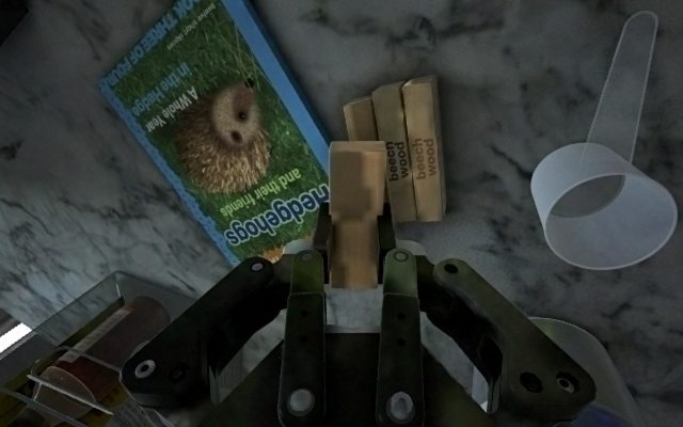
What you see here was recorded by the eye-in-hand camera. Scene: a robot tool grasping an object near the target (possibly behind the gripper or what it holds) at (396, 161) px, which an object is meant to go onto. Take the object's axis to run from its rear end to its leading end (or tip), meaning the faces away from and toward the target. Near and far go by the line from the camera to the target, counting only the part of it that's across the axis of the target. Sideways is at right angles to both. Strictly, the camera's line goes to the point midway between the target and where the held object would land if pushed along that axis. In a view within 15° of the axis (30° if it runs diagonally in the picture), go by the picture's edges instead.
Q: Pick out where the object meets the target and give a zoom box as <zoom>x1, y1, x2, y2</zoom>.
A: <zoom>240, 30, 550, 340</zoom>
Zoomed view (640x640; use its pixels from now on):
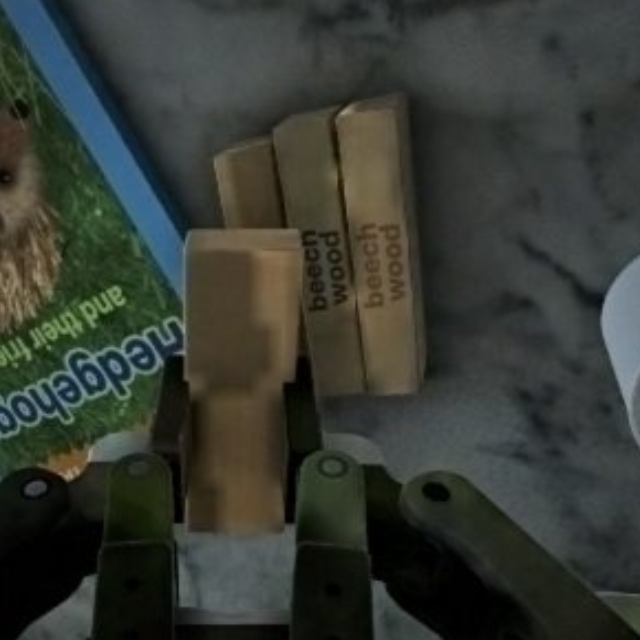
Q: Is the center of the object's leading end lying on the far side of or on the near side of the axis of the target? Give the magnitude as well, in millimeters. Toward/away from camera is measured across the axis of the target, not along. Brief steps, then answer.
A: Leading end at (238, 375), target at (322, 270)
Gap along the axis ≈ 25.9 mm
Pushed straight on, it lands at (263, 333)
Its miss has a component of 83.7 px to the far side
Scale that way ≈ 3.41 px/mm
Offset = 83.7 / 3.41 = 24.5 mm
=> 24.5 mm to the far side
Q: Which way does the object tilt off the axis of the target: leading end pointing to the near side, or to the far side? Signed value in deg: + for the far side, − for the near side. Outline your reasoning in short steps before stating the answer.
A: Leading end at (238, 375)
10 mm back along its center line: (238, 395)
If it were straight, that would be at (227, 394)
The difference has a component of 3.8 px to the near side
At about 3.54 px/mm, that's 3.8 / 3.54 = 1.1 mm
Its rear end leans asin(1.1 / 10) = 6° that way, so its leading end points to the far side
=> 6
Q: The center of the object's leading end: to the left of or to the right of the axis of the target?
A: Left
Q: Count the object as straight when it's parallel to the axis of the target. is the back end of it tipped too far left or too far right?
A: right
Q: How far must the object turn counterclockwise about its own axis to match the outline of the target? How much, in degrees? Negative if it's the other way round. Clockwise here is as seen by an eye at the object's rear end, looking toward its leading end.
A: 13
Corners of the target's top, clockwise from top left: (269, 129), (330, 118), (369, 394), (316, 397)
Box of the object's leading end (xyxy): [187, 226, 299, 498]
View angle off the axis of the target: 21°
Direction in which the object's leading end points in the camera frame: [0.04, -0.47, 0.88]
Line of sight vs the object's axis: 28°
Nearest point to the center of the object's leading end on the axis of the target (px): (304, 307)
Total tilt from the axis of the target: 15°
